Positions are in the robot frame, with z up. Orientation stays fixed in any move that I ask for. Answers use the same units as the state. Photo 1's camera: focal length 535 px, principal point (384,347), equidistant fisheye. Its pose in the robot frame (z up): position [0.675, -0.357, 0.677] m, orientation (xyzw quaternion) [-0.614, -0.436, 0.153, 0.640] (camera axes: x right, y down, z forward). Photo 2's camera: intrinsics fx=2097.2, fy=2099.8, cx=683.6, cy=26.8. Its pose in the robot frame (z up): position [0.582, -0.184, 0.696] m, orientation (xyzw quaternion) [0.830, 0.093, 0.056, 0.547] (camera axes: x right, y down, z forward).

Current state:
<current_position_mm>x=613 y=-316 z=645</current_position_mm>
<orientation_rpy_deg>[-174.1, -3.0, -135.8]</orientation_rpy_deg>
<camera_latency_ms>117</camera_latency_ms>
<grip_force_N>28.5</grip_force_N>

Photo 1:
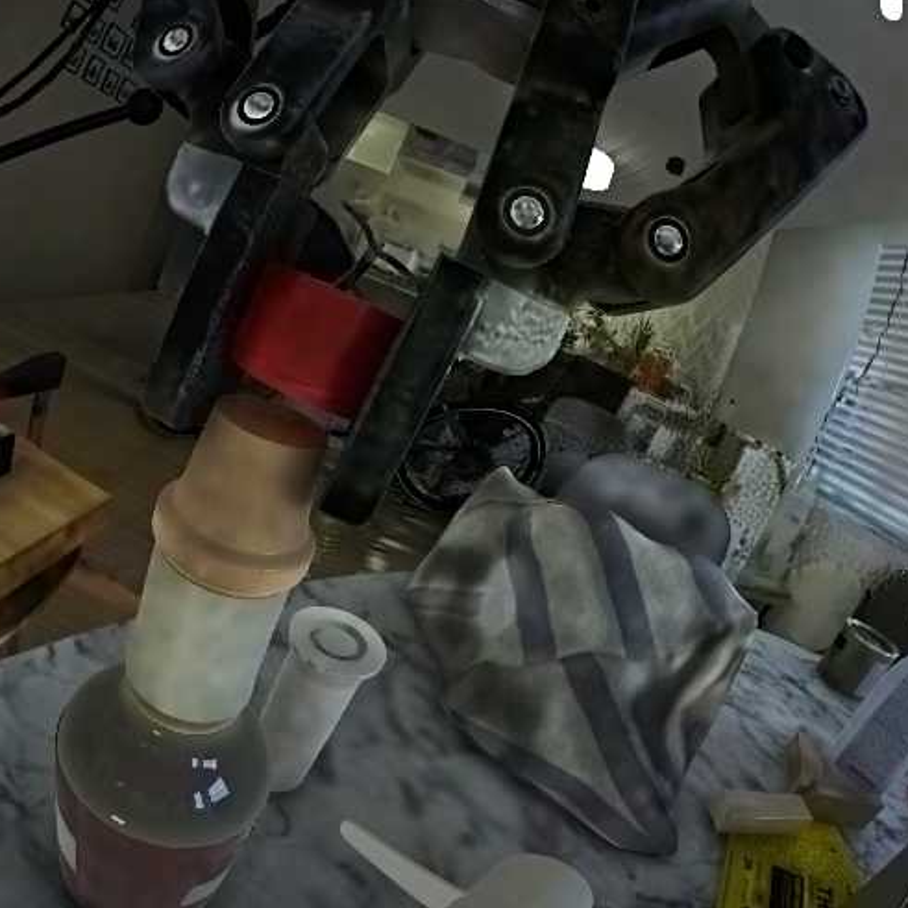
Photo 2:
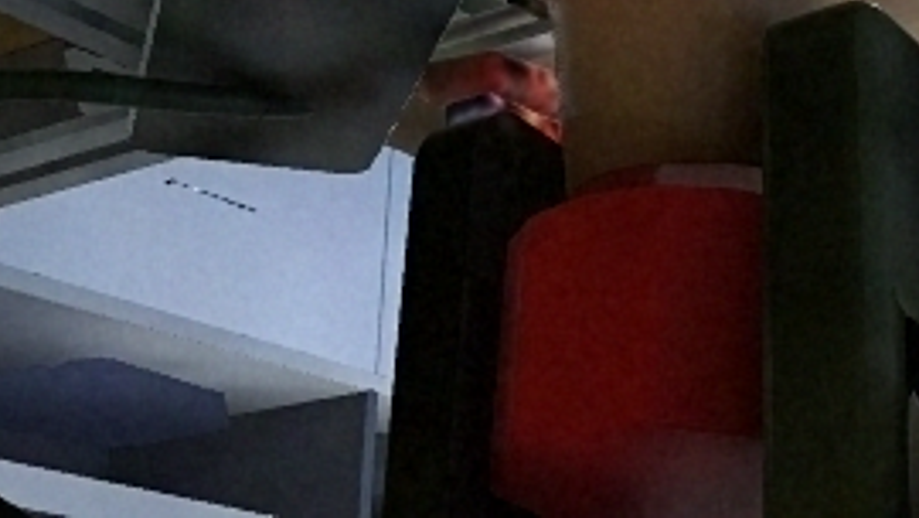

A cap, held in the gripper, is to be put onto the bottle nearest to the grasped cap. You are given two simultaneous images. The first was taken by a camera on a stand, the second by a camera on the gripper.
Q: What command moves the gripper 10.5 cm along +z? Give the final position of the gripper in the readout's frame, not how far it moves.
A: x=613 y=-316 z=750
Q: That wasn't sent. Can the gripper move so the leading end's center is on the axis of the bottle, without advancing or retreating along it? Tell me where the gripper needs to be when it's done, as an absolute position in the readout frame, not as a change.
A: x=614 y=-320 z=645
